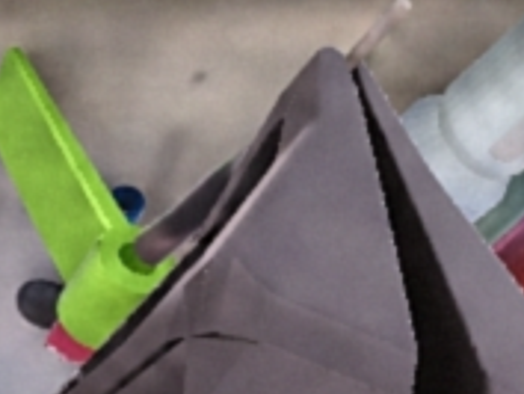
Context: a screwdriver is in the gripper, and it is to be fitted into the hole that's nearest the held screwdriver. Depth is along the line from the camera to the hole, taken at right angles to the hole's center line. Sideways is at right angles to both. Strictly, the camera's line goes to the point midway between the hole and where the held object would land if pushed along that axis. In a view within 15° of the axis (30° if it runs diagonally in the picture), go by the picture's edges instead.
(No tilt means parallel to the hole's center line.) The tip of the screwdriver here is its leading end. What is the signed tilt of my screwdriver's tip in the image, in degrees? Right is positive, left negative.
-12°
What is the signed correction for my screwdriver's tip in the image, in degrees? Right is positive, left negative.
12°
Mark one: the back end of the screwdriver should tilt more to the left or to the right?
left
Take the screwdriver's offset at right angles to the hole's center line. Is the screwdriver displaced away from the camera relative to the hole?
No
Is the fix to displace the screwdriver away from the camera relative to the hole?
Yes
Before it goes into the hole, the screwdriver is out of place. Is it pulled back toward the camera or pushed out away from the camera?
Pulled back
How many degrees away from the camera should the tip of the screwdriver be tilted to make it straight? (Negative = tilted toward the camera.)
-3°
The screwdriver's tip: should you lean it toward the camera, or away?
toward
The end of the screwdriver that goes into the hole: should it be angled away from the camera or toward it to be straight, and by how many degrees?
Toward the camera, 3°
